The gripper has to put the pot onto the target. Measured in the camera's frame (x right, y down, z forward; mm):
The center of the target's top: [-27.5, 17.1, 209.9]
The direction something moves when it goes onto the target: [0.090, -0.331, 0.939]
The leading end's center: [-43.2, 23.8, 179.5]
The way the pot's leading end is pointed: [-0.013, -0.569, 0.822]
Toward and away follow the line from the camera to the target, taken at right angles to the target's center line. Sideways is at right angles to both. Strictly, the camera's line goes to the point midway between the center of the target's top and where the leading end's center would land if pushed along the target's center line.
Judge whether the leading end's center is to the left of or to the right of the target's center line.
left
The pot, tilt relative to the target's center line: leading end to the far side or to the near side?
near side
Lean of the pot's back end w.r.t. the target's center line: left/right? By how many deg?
right, 13 degrees
